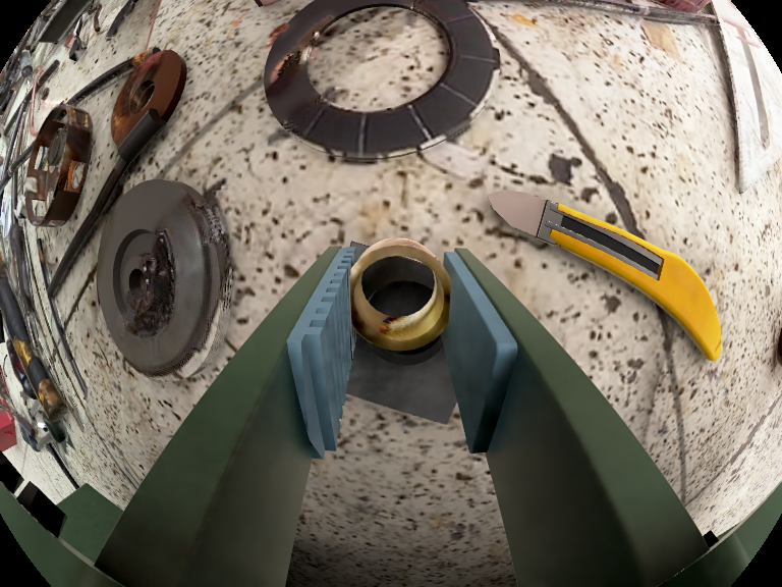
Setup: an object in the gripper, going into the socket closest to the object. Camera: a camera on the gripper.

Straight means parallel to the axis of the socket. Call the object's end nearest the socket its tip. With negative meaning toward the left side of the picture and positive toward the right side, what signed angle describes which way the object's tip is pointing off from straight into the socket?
-5°

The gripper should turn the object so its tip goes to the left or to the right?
So the tip goes to the right.

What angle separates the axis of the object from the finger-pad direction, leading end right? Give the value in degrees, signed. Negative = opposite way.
0

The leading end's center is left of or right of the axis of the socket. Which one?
left

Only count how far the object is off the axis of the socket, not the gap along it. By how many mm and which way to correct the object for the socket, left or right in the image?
2 mm right

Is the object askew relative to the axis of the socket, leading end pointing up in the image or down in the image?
up

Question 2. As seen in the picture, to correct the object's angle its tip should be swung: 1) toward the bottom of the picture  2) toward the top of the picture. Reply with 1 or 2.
1

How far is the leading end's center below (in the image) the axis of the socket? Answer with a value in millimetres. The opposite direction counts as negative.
-14

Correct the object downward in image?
Yes
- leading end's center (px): [398, 282]
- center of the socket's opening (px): [404, 324]
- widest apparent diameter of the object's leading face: 91 px
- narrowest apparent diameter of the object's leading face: 87 px
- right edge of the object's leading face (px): [443, 282]
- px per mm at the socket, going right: 3.2
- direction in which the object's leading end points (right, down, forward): [0.01, -0.26, 0.97]
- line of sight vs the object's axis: 13 degrees

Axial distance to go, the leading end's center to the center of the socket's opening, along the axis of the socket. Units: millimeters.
Hard to tell from nearly end-on: probably 0 to 10 mm. A side view would settle it.
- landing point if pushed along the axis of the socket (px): [399, 281]
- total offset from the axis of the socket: 14 mm
